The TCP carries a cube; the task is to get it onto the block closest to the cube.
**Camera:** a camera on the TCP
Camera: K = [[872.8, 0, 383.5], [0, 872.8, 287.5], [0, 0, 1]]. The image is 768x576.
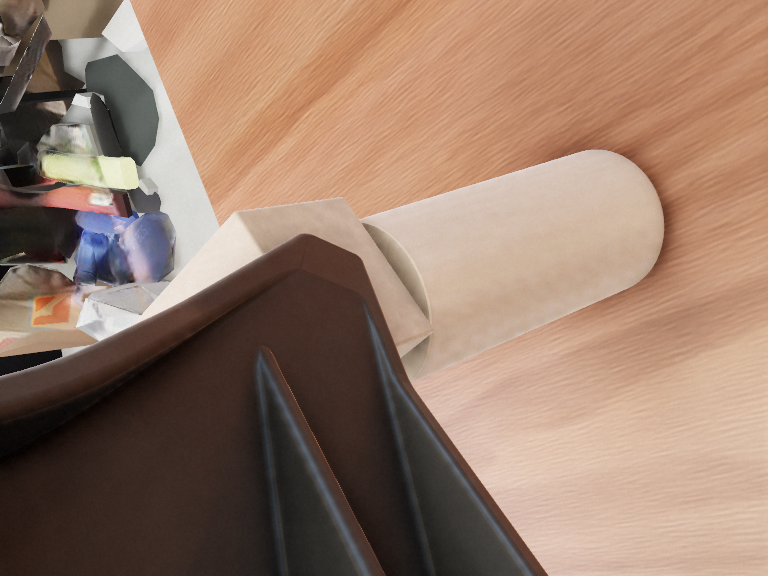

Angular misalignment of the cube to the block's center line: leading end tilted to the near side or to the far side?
far side

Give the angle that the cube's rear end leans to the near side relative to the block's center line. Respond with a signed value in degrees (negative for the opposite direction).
+16

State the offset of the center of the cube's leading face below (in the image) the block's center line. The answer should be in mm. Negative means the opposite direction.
-1

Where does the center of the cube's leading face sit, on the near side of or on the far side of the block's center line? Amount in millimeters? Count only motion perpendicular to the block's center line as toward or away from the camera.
far side, 3 mm

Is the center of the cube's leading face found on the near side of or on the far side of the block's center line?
far side
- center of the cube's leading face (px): (336, 309)
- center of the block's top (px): (368, 306)
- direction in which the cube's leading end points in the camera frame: [0.53, -0.17, 0.83]
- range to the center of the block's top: 15.9 cm
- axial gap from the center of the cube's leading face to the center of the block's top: 5 mm
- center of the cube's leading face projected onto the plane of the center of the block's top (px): (357, 302)
